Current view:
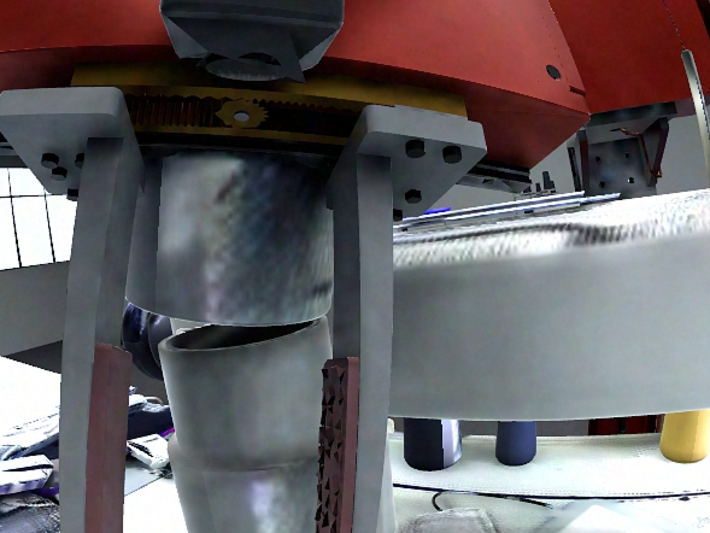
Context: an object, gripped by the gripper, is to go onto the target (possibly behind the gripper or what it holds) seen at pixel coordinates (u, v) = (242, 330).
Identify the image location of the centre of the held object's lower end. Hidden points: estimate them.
[227, 298]
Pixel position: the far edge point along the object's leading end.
[227, 280]
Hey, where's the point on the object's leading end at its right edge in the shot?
[328, 303]
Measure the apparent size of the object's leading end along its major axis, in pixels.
207
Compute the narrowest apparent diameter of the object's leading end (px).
46
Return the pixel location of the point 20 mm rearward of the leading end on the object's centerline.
[231, 233]
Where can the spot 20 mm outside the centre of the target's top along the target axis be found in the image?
[231, 267]
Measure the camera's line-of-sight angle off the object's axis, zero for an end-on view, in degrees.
77.8
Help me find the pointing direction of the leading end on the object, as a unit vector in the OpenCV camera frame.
[-0.07, 0.99, 0.15]
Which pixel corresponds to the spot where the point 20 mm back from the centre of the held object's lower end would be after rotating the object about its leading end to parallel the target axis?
[216, 234]
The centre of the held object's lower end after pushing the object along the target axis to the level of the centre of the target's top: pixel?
[233, 332]
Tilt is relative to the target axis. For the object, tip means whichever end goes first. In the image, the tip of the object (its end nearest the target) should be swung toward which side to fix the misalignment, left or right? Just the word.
right
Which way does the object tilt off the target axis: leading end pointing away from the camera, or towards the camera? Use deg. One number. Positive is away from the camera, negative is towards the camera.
6.8
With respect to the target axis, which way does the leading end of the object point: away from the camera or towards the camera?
away
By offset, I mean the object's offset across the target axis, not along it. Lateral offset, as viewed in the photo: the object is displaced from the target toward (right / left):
Left
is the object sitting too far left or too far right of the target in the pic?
too far left
